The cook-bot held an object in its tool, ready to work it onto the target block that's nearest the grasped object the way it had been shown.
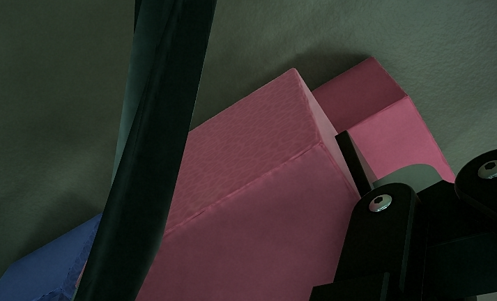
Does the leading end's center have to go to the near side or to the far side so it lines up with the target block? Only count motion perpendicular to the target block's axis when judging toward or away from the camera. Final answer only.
Far side
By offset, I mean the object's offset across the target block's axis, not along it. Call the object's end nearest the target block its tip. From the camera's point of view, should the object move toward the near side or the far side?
Toward the far side.
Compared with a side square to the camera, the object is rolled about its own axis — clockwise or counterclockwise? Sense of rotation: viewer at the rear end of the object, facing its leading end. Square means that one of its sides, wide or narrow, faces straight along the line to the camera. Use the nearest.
Counterclockwise
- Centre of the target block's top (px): (370, 206)
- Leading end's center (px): (262, 190)
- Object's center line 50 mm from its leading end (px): (261, 293)
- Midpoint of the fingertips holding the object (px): (260, 212)
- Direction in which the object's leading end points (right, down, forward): [0.06, -0.40, 0.92]
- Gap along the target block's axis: 16.2 mm
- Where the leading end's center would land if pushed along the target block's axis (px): (261, 168)
